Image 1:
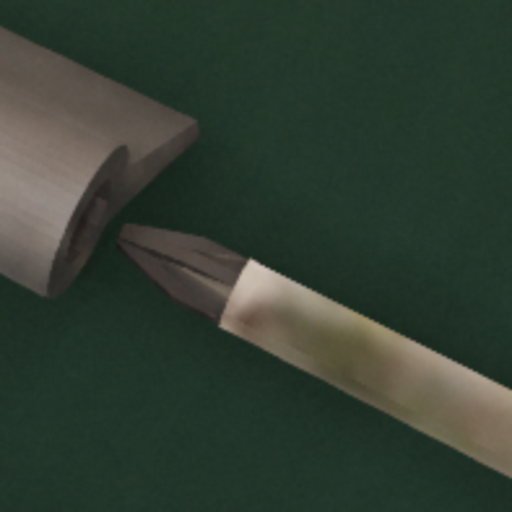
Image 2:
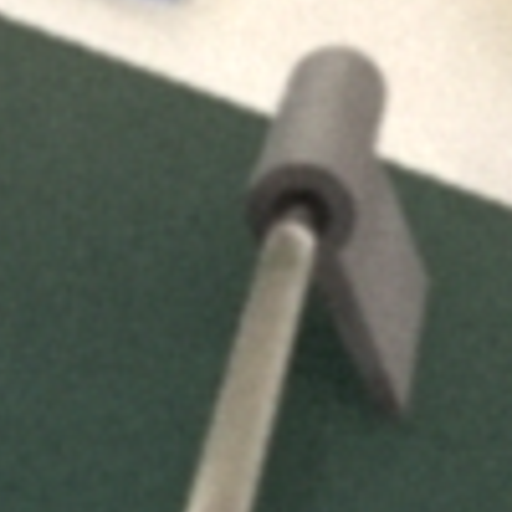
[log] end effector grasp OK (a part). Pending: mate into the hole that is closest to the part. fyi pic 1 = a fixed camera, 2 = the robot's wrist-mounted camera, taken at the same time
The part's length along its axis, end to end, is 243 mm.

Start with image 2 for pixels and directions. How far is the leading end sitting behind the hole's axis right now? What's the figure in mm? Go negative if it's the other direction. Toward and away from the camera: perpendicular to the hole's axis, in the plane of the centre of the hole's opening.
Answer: -1.6
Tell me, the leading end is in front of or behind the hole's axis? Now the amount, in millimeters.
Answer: in front, 1.6 mm
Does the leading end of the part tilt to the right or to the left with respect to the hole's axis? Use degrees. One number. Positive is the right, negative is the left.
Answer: -1
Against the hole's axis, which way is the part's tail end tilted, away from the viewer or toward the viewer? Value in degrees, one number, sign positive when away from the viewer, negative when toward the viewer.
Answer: 1
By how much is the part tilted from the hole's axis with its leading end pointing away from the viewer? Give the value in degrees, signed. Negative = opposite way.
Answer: -1
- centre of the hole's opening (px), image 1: (89, 221)
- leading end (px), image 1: (120, 235)
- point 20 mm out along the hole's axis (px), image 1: (317, 340)
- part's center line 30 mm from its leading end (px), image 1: (486, 416)
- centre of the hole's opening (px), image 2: (300, 214)
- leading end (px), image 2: (299, 212)
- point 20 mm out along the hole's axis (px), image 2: (281, 279)
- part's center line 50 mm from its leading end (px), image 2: (253, 404)
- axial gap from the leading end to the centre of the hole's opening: 3.1 mm
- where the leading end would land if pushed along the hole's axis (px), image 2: (302, 202)
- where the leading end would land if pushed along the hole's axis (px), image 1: (86, 217)
